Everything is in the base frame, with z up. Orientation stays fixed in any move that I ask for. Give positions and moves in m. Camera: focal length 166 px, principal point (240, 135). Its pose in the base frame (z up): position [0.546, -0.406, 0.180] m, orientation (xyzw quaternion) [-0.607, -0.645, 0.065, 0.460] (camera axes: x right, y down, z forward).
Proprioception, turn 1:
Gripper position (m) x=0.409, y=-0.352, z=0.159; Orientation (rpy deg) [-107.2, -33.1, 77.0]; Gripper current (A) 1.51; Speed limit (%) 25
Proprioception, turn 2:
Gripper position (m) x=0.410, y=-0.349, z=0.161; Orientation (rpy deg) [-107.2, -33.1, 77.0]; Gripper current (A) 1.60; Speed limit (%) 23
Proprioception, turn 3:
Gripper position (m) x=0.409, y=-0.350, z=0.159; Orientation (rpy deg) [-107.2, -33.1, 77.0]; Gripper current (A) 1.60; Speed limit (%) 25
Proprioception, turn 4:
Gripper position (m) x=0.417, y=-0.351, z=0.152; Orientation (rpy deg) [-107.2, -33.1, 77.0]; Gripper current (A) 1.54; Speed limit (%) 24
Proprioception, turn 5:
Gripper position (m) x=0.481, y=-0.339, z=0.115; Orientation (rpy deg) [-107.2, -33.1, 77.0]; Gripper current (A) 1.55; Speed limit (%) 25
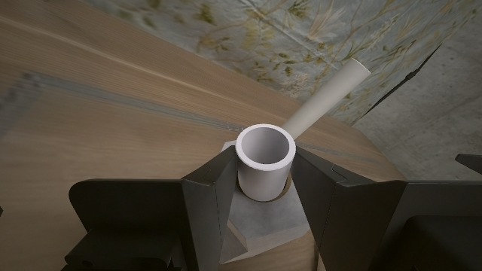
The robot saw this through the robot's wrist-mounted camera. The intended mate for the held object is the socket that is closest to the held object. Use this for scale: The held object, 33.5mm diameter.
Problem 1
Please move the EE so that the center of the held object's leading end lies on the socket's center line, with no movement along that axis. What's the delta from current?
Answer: x=-0.005, y=0.002, z=0.001

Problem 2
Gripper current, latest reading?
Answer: 1.55 A

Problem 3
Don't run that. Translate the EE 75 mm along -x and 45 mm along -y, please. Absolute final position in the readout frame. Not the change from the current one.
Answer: x=0.406, y=-0.384, z=0.115
